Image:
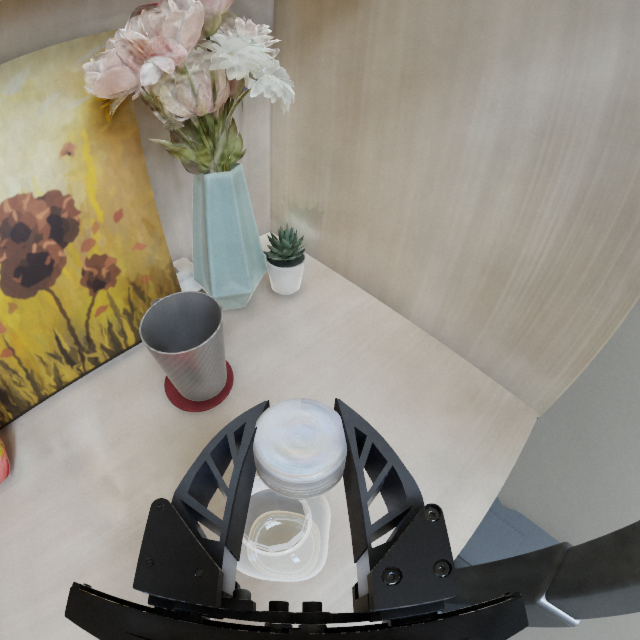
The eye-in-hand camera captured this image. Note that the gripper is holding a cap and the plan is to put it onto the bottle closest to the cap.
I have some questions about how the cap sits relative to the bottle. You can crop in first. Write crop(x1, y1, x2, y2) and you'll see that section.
crop(200, 370, 420, 590)
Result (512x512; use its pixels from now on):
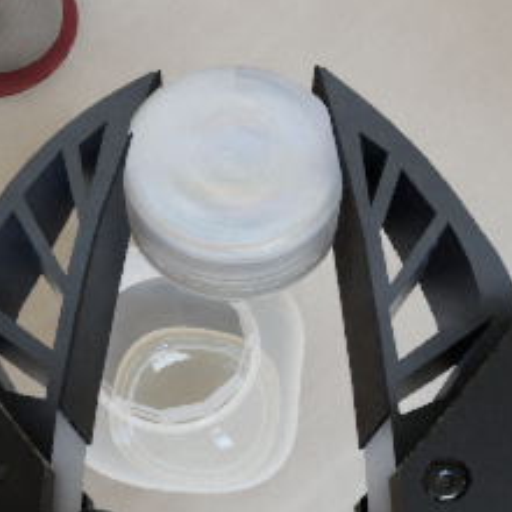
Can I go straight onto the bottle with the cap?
Not yet. Tilt the cap's back end 5° closer to the camera, pivoting on its bottom. Move the cap 16.6 mm left and 21.3 mm closer to the camera. Then guide it straight on.
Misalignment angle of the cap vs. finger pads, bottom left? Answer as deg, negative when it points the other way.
0
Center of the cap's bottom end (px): (233, 203)
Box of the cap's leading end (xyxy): [126, 115, 341, 302]
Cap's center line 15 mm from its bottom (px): (233, 166)
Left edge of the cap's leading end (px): (126, 213)
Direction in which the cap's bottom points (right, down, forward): [-0.05, 0.77, 0.64]
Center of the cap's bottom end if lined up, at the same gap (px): (158, 318)
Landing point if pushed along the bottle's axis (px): (233, 221)
